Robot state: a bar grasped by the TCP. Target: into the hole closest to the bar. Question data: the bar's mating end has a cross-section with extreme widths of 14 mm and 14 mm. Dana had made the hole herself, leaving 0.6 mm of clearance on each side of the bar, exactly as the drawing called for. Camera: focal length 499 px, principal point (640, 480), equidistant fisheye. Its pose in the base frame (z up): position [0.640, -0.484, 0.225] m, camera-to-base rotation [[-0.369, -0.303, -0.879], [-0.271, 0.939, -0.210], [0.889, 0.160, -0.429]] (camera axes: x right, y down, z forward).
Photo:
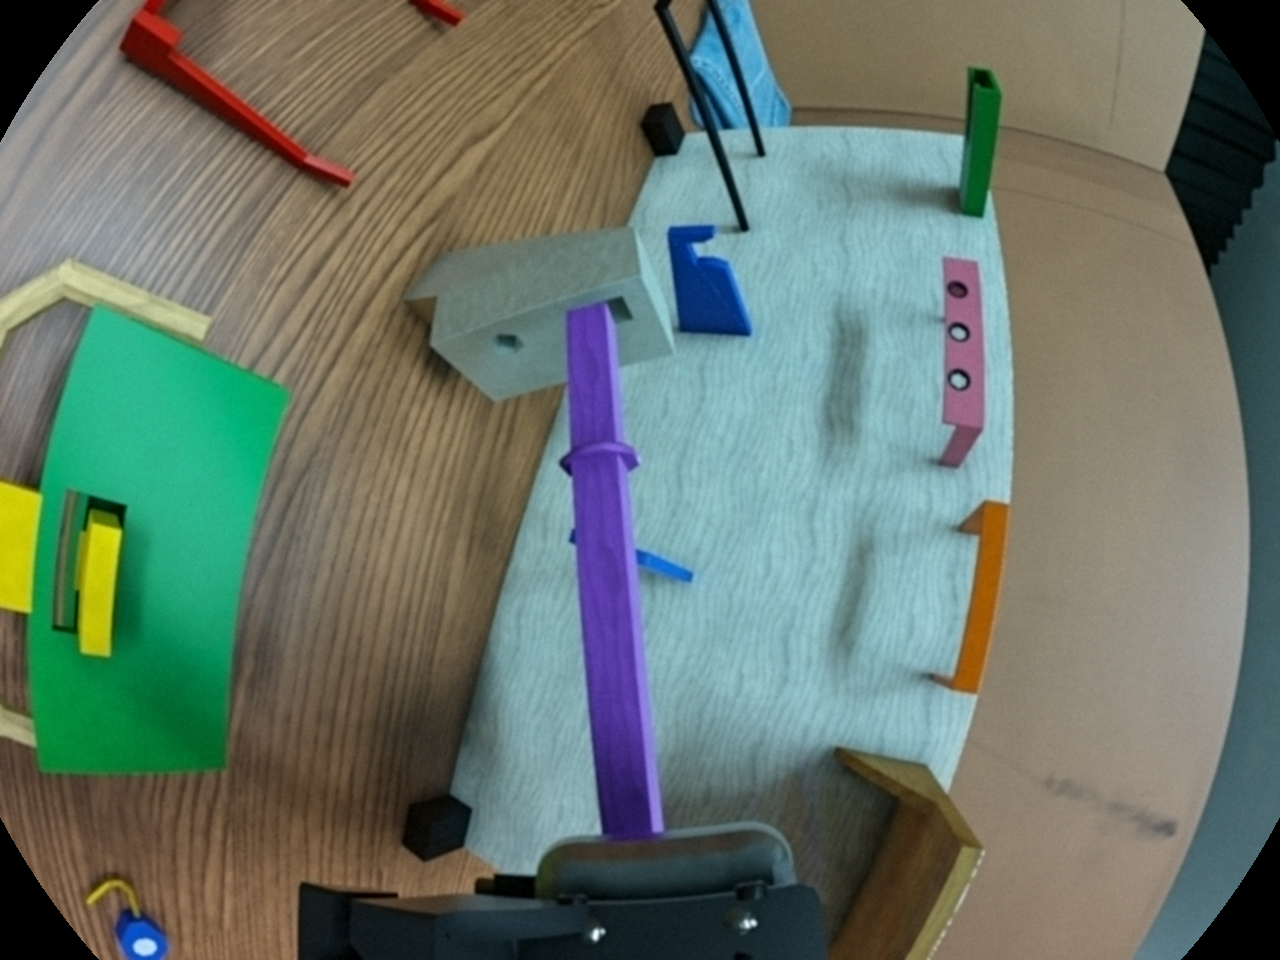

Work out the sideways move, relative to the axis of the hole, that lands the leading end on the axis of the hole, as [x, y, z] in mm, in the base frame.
[-12.3, -0.9, 2.1]

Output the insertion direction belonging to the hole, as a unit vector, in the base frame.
[0.00, -0.92, -0.39]

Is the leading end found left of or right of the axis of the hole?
Left

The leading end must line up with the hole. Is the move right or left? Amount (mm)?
6.9 mm right

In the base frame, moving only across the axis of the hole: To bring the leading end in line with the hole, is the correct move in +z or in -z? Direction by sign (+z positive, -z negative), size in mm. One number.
2.1

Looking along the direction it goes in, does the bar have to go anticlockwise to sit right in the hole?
Yes

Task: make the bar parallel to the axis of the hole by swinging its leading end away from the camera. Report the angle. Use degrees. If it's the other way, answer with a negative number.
1

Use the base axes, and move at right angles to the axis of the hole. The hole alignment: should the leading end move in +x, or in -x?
-x

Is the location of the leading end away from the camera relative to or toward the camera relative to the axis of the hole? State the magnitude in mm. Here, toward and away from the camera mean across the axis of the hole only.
10.5 mm toward

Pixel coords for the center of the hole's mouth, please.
(609, 313)

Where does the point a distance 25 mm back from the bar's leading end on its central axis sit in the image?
(594, 377)

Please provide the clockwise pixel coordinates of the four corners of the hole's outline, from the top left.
(583, 306), (622, 295), (634, 319), (597, 329)

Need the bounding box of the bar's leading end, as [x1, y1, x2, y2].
[565, 301, 614, 333]

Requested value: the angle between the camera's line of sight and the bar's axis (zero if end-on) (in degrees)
51

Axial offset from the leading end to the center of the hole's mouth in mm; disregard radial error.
10.5 mm

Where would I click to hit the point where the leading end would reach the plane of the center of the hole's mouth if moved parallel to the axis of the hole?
(589, 296)

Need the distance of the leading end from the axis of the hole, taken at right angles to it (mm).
12.5
